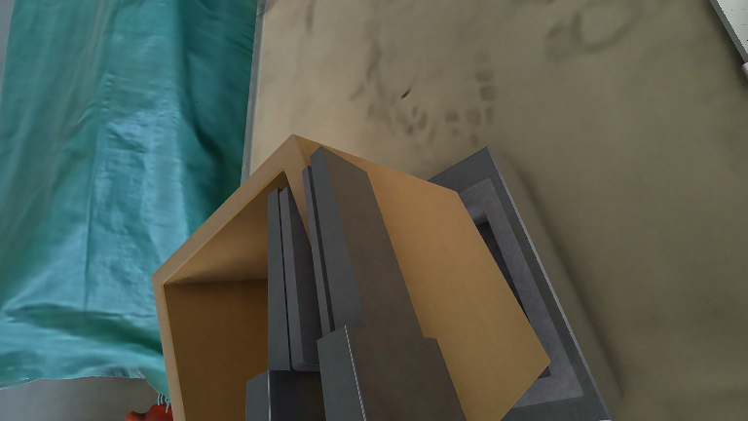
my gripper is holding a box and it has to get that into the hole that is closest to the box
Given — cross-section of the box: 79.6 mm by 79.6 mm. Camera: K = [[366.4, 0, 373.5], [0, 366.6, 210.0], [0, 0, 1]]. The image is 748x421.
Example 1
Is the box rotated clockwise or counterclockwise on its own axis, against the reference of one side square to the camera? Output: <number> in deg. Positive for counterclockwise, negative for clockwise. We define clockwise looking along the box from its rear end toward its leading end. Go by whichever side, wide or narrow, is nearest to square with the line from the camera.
12.3
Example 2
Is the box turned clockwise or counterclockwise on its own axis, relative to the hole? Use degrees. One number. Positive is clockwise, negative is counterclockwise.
-6.2
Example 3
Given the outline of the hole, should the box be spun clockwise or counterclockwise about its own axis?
Clockwise
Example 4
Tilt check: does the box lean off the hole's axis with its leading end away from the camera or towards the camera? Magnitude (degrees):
1.0° away
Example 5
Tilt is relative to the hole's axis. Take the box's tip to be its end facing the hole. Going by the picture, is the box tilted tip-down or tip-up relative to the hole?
tip-up
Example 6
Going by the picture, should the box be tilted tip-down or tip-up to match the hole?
tip-down
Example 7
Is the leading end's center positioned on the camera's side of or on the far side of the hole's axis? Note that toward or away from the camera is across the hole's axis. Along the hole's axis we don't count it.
Camera's side
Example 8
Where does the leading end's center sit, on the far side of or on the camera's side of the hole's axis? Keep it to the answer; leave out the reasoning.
Camera's side
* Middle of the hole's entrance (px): (436, 306)
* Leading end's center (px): (426, 306)
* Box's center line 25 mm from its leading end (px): (397, 312)
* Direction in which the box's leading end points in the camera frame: [0.59, 0.10, 0.80]
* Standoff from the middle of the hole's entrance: 18.3 mm
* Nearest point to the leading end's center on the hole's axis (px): (418, 307)
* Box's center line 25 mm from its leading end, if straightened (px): (396, 307)
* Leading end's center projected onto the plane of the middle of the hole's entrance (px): (443, 305)
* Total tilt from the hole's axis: 4.7°
